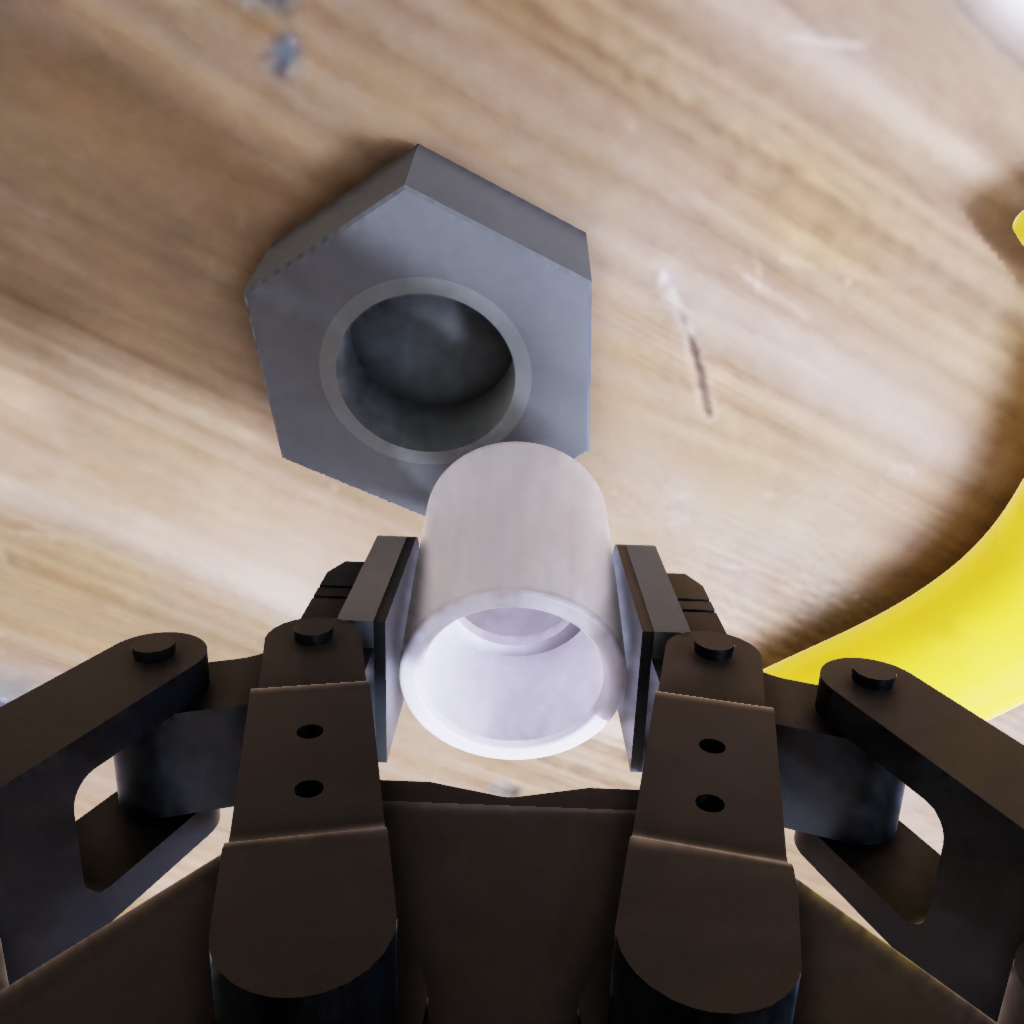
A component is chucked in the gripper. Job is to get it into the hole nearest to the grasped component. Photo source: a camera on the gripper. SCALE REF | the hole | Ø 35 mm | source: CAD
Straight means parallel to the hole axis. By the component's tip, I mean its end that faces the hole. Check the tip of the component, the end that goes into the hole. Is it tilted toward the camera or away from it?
Away from it
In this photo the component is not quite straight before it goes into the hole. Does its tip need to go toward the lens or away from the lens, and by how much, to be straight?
Toward the lens, 5°
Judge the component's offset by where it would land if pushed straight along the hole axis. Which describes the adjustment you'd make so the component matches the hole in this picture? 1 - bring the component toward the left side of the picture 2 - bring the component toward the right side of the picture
1
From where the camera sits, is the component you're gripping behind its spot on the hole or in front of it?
Behind
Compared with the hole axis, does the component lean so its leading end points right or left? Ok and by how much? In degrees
0 degrees
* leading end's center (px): (516, 519)
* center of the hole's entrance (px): (425, 377)
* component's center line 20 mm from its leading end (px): (515, 584)
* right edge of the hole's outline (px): (514, 387)
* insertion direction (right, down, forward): [0.02, -0.62, 0.79]
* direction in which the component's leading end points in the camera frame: [0.02, -0.54, 0.84]
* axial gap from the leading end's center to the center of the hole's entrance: 21.6 mm
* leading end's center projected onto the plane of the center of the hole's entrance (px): (518, 454)
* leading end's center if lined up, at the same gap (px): (414, 438)
